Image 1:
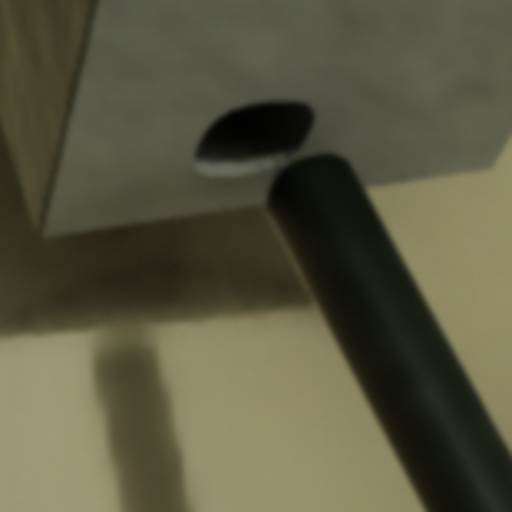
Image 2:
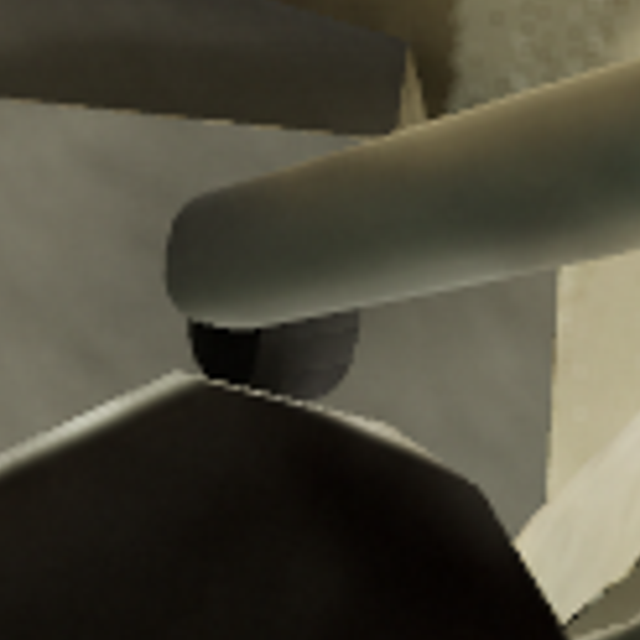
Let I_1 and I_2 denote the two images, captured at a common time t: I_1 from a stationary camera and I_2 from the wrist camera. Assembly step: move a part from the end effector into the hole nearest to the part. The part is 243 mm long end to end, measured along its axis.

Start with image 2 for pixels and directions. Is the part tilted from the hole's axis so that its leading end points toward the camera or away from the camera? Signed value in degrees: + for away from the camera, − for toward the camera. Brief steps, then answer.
If it were straight, the part would be seen about 19° from end-on
It's seen about 13° from end-on
Its tail end leans 19 - 13 = 6° toward the camera, so its leading end points away from the camera
Final answer: 6
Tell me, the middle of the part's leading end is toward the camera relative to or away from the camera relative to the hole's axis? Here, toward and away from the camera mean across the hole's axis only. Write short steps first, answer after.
Image 2: leading end at (225, 262), hole at (275, 311)
Image 1: leading end at (301, 174), hole at (253, 139)
Let g be the gap along the axis, d the offset away from image 2's camera, and s the offset downward in image 2
s ≈ -3.3 mm
In image 2 it looks -2.3 mm out along the axis: 0.33 g + 0.94 d + 0.02 s = -2.3
In image 1 it looks 4.3 mm out along the axis: 0.86 g - 0.09 d - 0.51 s = 4.3
Solving: g = 2.7 mm, d = -3.3 mm
Final answer: Toward
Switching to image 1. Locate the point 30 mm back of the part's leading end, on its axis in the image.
(463, 473)
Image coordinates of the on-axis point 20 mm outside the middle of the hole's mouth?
(333, 341)
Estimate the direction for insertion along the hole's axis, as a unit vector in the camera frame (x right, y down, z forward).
[-0.31, -0.83, 0.47]
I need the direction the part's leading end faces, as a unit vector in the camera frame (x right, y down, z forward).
[-0.40, -0.80, 0.45]
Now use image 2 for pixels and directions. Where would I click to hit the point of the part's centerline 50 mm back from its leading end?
(456, 202)
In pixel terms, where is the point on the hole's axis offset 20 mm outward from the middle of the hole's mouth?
(396, 289)
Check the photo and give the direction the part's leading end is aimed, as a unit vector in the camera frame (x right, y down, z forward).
[-0.23, 0.16, 0.96]
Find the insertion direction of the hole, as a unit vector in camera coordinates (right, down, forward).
[-0.32, 0.17, 0.93]
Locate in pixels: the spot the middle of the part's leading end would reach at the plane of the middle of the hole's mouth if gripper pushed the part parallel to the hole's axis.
(210, 265)
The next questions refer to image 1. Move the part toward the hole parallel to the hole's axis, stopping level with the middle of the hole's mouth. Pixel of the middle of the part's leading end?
(291, 149)
